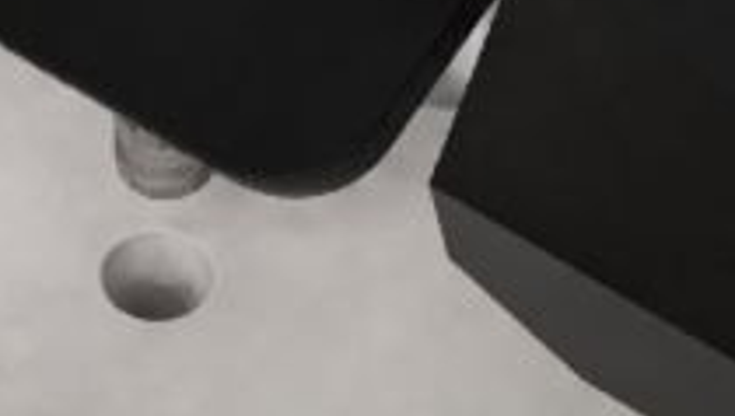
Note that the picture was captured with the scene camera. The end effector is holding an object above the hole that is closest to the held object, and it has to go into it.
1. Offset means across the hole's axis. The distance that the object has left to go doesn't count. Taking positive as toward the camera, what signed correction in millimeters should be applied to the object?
+2.0 mm

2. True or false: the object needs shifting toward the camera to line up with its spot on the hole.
True

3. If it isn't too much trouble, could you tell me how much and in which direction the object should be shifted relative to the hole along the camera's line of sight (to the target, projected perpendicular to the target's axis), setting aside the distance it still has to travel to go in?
2.0 mm toward the camera

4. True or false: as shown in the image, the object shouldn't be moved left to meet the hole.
False

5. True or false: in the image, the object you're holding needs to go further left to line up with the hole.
True
